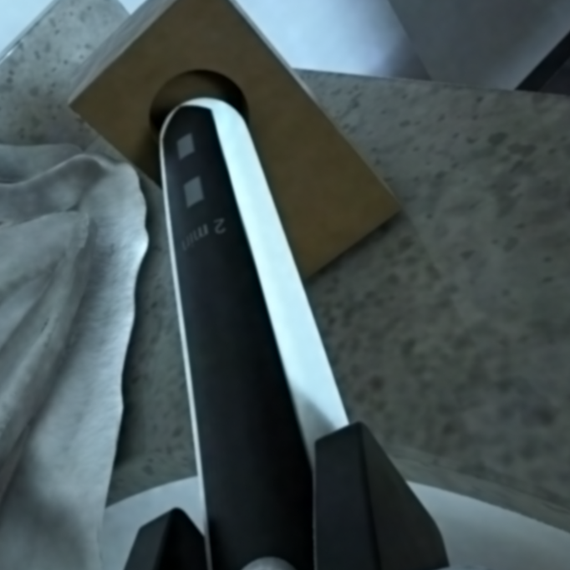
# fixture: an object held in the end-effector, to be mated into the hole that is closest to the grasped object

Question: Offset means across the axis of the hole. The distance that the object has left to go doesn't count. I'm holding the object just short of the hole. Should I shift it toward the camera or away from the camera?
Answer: I should shift it toward the camera.
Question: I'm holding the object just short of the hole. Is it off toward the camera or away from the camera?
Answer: It's off away from the camera.
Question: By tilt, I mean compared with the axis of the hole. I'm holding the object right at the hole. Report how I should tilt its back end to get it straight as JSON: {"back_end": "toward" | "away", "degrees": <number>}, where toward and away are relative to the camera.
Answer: {"back_end": "toward", "degrees": 5}
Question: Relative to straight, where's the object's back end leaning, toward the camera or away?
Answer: It's leaning away from the camera.
